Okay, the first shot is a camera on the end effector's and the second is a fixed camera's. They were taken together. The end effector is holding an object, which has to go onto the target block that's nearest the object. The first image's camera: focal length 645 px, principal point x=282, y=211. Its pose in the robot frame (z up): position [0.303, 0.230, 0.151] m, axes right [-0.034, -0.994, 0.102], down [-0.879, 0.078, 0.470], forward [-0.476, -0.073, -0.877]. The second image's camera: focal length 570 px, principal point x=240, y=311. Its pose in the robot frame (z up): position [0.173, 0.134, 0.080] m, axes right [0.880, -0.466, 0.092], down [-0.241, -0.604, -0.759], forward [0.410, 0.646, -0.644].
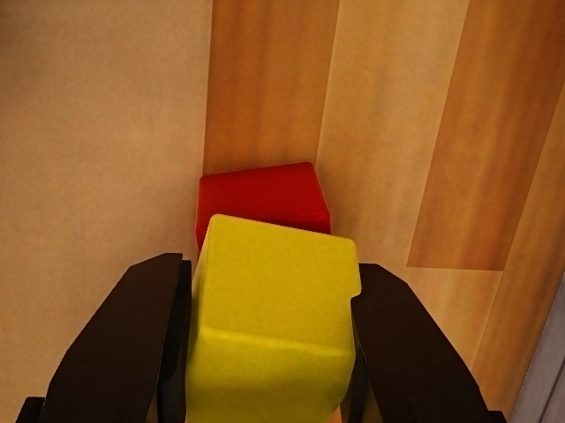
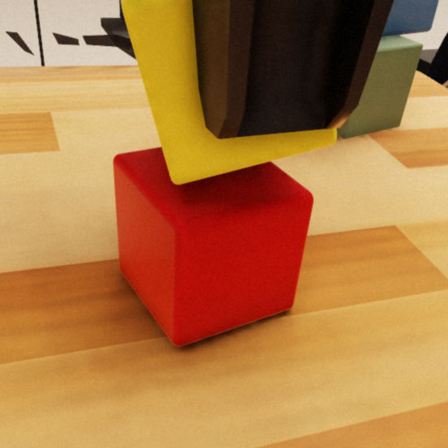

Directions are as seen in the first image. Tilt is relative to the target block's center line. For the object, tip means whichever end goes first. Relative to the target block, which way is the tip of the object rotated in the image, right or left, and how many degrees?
Right, 6 degrees

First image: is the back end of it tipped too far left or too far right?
left

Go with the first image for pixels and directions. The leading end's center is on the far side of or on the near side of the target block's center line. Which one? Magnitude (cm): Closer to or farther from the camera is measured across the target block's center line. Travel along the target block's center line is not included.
Near side, 0.6 cm

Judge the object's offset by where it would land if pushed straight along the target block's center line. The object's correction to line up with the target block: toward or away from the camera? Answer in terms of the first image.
Away

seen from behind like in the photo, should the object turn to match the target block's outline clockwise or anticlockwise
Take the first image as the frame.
anticlockwise

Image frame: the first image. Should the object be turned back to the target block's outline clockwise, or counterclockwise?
counterclockwise

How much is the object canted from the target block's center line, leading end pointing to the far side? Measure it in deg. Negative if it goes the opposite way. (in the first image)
-14

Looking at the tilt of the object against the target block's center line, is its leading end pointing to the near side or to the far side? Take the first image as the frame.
Near side

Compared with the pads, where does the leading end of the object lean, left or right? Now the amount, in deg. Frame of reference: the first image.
0°

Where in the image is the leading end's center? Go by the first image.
x=267, y=271

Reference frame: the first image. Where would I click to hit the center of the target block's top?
x=270, y=277

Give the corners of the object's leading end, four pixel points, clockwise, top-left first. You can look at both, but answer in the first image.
x=211, y=209, x=356, y=237, x=313, y=323, x=185, y=302

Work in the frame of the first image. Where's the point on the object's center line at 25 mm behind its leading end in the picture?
x=267, y=372

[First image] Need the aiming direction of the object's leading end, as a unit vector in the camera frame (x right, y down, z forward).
[-0.02, -0.68, 0.73]

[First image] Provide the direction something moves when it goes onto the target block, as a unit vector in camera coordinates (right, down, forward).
[-0.10, -0.47, 0.88]

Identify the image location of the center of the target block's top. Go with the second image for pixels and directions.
x=211, y=172

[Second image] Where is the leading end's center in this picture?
x=240, y=133

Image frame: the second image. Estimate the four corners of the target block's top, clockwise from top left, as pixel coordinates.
x=110, y=151, x=236, y=131, x=318, y=193, x=178, y=226

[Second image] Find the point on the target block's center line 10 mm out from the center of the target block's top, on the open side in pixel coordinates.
x=215, y=121

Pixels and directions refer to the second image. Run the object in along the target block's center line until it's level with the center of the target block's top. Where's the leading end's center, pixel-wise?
x=237, y=165

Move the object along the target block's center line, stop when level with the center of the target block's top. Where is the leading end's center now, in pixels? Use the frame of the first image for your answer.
x=264, y=254

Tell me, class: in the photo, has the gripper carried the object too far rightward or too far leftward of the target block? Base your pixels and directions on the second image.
It has carried it too far rightward.

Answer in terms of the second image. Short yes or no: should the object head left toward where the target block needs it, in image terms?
Yes

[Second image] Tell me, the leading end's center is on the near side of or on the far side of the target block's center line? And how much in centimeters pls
Far side, 0.4 cm

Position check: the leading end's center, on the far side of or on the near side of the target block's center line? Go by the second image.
Far side
